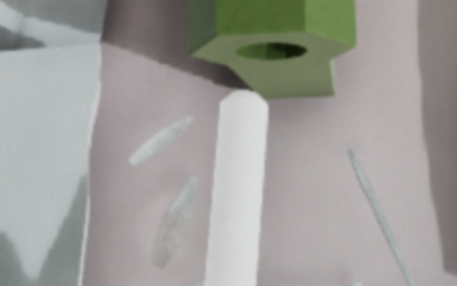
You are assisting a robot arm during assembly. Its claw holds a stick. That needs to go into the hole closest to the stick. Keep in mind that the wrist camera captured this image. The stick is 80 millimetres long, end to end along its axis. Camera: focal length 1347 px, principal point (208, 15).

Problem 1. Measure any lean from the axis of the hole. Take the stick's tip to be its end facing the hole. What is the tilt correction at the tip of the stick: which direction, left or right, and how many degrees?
Left, 4.9°

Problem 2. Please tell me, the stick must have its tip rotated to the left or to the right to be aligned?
To the left.

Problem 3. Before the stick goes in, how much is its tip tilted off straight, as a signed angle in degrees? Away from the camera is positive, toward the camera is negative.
+8.2°

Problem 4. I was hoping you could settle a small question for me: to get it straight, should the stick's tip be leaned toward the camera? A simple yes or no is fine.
Yes

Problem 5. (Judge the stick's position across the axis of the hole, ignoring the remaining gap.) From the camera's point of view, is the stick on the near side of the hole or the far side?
The near side.

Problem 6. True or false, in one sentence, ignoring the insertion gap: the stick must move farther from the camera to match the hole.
True, it must move farther from the camera.

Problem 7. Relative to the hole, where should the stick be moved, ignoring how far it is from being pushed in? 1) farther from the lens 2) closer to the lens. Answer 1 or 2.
1

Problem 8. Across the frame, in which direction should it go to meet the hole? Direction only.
right

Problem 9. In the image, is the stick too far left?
Yes

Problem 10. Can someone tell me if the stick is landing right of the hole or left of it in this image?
It's landing left of it.
